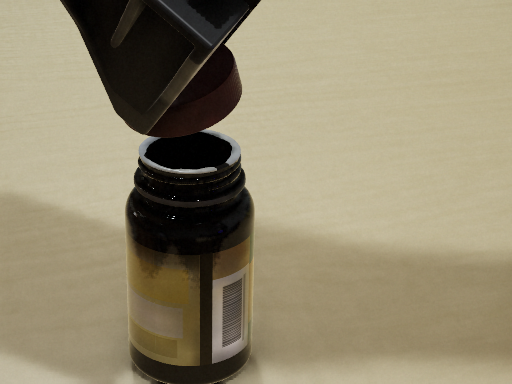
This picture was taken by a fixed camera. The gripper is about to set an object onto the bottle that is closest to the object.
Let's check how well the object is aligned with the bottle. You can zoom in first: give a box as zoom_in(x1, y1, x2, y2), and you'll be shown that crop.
zoom_in(70, 0, 320, 250)
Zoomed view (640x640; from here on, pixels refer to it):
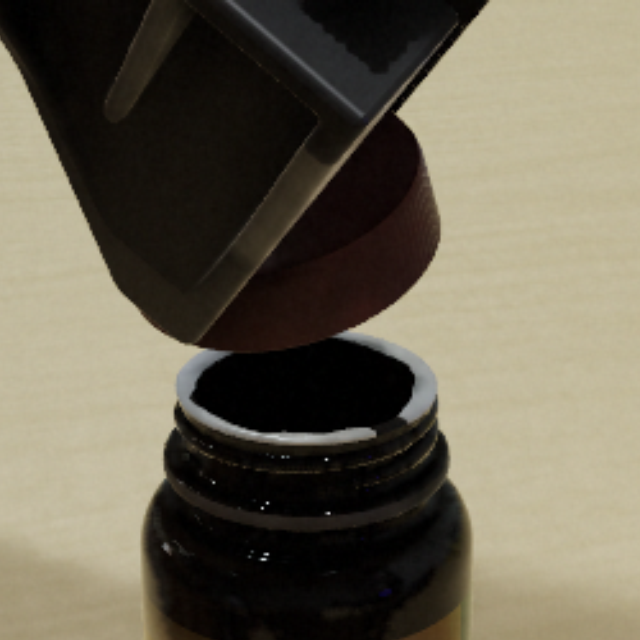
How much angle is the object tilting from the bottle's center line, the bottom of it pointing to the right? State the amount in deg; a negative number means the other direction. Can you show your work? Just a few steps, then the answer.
Bottom at (285, 253)
10 mm back along its center line: (268, 189)
If it were straight, that would be at (285, 180)
The difference has a component of 16.4 px to the left
At about 7.92 px/mm, that's 16.4 / 7.92 = 2.1 mm
Its top leans asin(2.1 / 10) = 12° that way, so its bottom points to the right
=> +12
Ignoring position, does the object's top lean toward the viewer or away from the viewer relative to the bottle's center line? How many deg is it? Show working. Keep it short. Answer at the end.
If it were straight, the object would be seen about 67° from end-on
It's seen about 55° from end-on
Its top leans 67 - 55 = 12° toward the viewer, so its bottom points away from the viewer
=> Toward, 12°
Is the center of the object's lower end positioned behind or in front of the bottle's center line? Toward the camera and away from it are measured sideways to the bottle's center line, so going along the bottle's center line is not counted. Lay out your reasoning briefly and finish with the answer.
Bottom at (285, 253), bottle at (306, 381)
Gap along the axis ≈ 27.3 mm
Pushed straight on, it lands at (287, 443)
Its miss has a component of 61.2 px toward the viewer
Scale that way ≈ 3.29 px/mm
Offset = 61.2 / 3.29 = 18.6 mm
=> In front
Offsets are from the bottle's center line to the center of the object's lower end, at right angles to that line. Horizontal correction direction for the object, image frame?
right
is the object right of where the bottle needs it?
no
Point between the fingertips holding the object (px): (236, 218)
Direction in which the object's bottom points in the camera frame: [0.17, 0.75, 0.64]
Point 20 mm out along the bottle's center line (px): (305, 248)
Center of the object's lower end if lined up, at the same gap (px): (305, 197)
